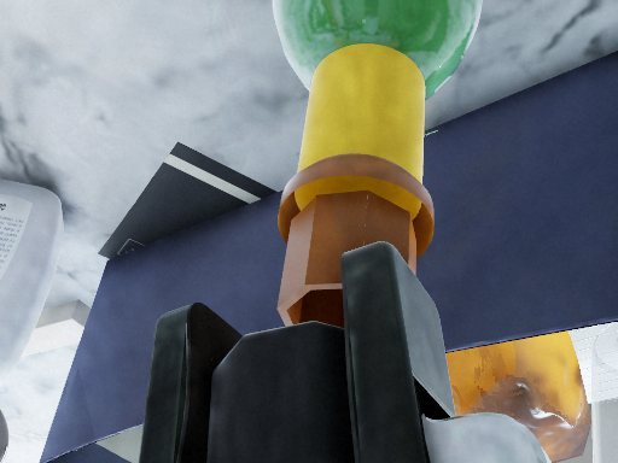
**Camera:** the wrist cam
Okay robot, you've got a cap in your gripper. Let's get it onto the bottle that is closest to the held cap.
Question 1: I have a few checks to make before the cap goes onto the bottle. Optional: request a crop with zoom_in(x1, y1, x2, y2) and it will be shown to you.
zoom_in(80, 103, 440, 463)
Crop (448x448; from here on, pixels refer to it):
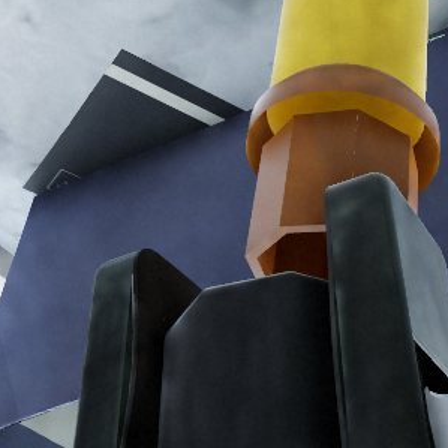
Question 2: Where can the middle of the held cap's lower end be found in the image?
(280, 327)
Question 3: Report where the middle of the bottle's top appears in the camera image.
(330, 271)
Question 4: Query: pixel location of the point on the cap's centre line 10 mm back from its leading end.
(283, 407)
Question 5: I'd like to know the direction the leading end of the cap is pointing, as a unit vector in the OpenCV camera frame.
[-0.04, -0.77, 0.64]
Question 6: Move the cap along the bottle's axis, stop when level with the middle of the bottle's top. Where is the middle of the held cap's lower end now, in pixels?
(289, 254)
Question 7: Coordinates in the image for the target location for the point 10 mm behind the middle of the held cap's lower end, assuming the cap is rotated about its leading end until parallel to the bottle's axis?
(270, 407)
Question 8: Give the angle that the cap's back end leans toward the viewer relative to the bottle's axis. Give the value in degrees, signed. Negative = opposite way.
1
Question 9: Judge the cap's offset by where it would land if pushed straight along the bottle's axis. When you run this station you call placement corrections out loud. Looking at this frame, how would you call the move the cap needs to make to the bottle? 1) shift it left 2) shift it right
2
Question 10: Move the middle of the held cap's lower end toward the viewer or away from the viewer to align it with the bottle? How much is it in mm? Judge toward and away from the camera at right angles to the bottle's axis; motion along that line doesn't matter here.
Away, 3 mm
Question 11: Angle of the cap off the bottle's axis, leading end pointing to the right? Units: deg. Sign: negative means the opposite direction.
-8
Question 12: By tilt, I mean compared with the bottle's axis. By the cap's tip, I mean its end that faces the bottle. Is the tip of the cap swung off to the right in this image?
No.
